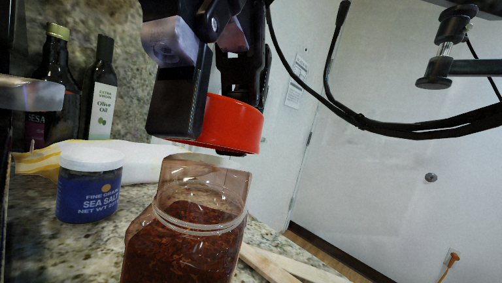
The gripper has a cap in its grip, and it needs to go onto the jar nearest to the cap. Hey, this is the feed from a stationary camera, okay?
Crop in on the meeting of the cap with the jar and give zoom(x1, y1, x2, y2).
zoom(100, 63, 320, 283)
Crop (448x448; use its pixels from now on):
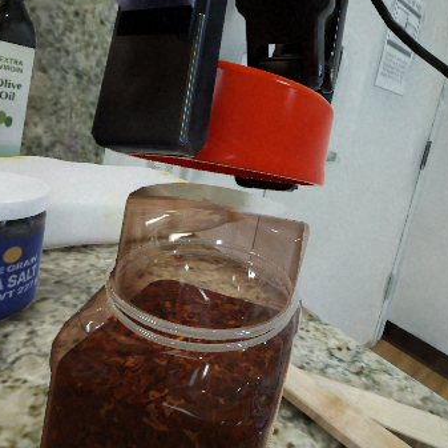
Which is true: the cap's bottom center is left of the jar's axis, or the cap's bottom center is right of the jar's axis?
left
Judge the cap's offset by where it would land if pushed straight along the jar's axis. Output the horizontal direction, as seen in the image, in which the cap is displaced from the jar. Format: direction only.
left
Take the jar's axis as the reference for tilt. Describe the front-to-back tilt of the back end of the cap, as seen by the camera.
Leaning away from the camera
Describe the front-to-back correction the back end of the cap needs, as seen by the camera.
Leaning toward the camera
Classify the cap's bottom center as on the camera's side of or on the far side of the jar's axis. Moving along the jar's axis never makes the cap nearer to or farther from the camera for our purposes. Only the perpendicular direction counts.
camera's side
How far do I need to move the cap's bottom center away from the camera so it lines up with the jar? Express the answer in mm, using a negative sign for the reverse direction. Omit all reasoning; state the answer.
2.2
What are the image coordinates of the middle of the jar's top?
[223, 208]
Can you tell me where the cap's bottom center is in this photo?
[221, 172]
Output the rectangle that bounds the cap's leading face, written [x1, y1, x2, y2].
[109, 149, 322, 189]
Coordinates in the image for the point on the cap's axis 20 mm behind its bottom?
[235, 100]
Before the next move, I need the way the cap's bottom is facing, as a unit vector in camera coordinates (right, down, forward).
[-0.16, 0.98, -0.12]
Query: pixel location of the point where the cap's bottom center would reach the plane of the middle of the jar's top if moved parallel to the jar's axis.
[214, 209]
